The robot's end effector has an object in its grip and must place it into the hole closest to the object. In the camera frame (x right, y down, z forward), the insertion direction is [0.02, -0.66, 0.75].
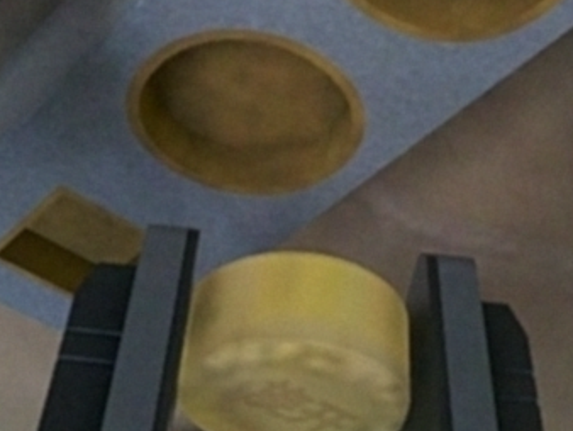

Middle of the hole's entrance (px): x=245, y=117
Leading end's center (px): x=297, y=312
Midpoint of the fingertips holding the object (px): x=300, y=323
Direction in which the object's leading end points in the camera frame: [0.02, -0.69, 0.72]
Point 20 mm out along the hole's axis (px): x=229, y=215
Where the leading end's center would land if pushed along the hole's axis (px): x=317, y=126
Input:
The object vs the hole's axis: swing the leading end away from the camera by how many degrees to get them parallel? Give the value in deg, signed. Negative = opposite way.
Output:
2
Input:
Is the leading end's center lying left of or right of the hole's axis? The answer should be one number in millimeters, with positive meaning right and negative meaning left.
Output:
11.3
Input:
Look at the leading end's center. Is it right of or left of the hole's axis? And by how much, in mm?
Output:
Right, 11.3 mm
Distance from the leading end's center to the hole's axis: 11.3 mm
